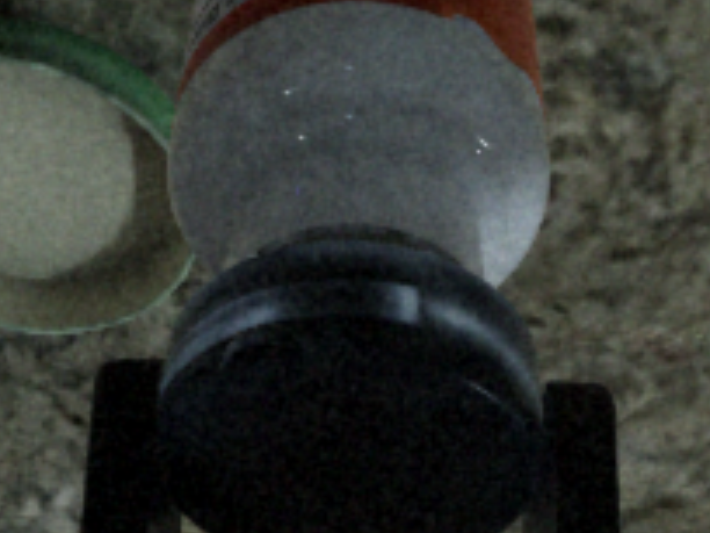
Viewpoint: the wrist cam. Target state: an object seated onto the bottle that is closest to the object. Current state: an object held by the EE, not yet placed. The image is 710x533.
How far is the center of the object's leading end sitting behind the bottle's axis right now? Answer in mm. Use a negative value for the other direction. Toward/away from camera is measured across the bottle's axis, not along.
-6.6

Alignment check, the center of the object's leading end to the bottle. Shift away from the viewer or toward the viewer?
Away

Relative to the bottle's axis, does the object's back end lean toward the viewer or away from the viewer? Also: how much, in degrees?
1° away

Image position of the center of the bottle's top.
[353, 322]

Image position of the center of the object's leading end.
[352, 372]

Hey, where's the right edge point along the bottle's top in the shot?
[486, 326]

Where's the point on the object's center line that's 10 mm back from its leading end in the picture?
[348, 445]

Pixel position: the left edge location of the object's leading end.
[166, 364]

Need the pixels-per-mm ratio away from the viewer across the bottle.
5.7

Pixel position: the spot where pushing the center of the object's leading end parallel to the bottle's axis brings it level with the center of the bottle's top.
[355, 283]

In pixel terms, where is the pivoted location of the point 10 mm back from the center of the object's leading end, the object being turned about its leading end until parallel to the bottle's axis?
[349, 445]
